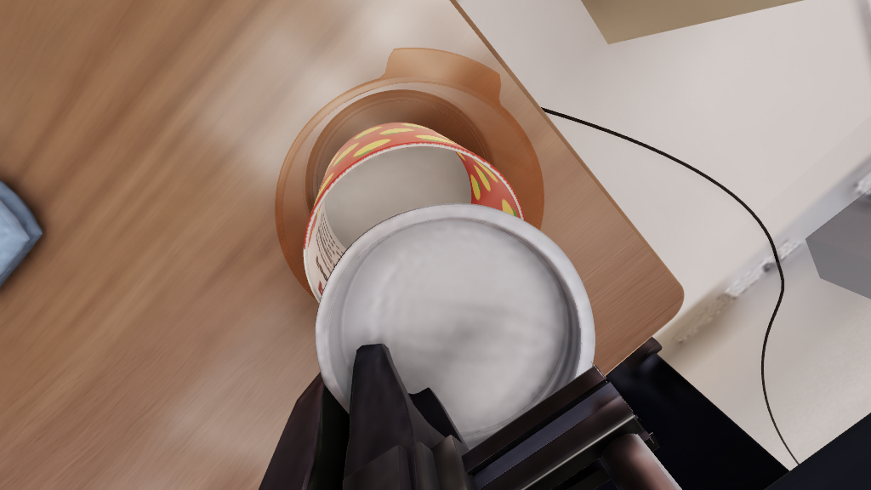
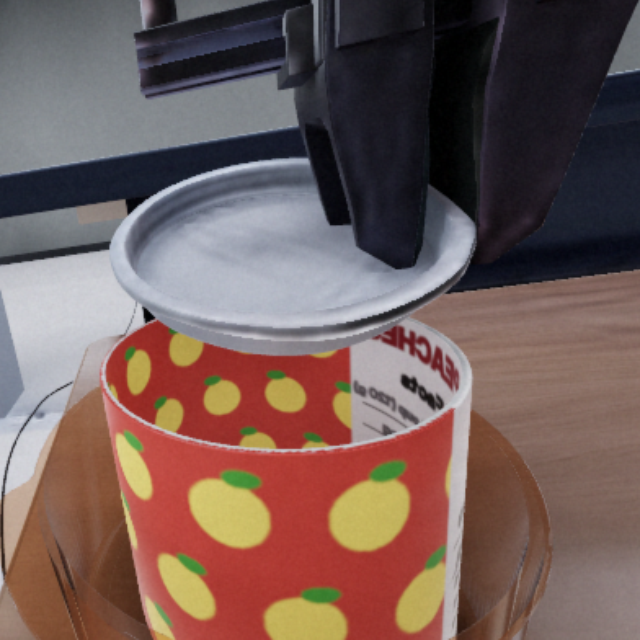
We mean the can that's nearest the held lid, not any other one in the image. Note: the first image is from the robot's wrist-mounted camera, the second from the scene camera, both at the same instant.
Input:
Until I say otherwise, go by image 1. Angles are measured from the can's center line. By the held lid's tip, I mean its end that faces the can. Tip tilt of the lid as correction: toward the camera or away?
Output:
As correction, the tip should be tilted 19° toward the camera.
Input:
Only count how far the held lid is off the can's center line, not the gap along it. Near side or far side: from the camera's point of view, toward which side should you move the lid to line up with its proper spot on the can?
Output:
Near side
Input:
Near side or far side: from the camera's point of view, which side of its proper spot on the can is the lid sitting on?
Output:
Far side
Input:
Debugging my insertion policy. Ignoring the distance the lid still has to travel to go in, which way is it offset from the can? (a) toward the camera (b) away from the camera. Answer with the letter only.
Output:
b
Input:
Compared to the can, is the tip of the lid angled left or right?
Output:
Right.
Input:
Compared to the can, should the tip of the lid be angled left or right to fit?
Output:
Left.
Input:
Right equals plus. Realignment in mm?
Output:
-0.8 mm
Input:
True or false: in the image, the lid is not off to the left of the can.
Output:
True
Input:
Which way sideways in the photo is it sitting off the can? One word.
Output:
right
